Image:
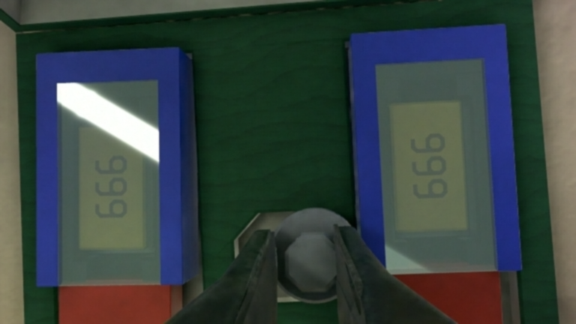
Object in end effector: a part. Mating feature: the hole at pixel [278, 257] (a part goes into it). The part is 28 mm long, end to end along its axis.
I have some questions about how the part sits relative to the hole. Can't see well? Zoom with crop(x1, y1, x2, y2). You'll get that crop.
crop(230, 74, 480, 324)
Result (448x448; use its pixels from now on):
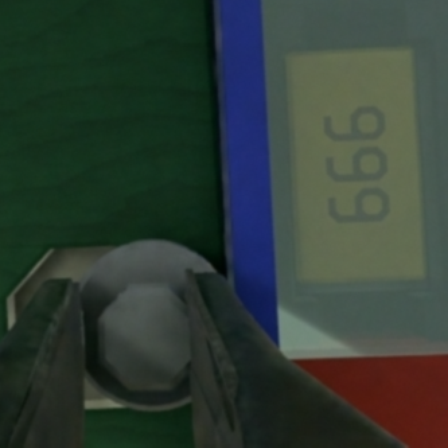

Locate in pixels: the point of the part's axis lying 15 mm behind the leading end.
(150,328)

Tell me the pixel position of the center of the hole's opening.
(87,328)

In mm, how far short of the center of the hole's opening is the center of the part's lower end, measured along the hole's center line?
Hard to tell from nearly end-on: roughly 6 to 25 mm. A side view would help.

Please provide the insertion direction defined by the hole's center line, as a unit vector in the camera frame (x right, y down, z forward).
[0.07, 0.05, 1.00]

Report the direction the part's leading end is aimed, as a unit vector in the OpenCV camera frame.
[0.07, 0.05, 1.00]

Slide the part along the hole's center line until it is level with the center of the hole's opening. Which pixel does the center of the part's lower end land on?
(154,309)

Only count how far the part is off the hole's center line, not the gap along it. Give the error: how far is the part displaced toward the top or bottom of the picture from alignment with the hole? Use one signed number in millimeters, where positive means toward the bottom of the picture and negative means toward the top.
-3.5 mm

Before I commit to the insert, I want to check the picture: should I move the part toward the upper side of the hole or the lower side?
Move it toward the lower side in the picture.

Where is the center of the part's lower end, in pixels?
(152,317)

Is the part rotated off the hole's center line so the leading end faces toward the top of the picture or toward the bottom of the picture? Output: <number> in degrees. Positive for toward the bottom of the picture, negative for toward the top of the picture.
0

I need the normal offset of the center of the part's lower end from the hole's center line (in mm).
12.6
